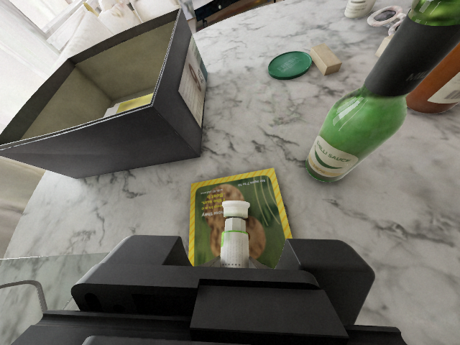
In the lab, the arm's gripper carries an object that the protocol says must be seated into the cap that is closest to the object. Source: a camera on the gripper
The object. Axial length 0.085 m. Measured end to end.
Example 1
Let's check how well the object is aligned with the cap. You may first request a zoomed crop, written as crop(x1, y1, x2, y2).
crop(190, 190, 290, 290)
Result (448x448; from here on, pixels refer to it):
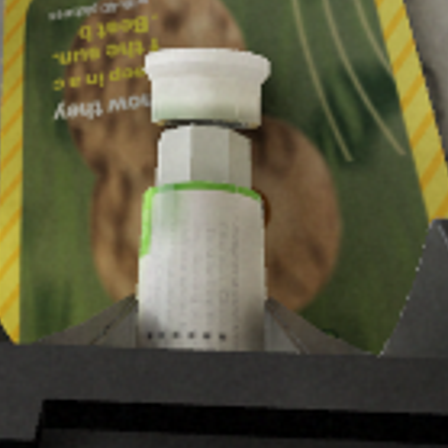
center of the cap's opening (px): (205, 124)
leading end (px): (203, 141)
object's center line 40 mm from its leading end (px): (200, 325)
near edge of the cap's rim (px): (205, 119)
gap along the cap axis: 5 mm
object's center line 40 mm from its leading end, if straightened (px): (198, 322)
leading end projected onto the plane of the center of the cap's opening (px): (204, 122)
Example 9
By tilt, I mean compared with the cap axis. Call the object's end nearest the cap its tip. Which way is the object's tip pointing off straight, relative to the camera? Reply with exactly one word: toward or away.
away
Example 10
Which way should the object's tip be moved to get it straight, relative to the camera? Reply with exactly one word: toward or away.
toward
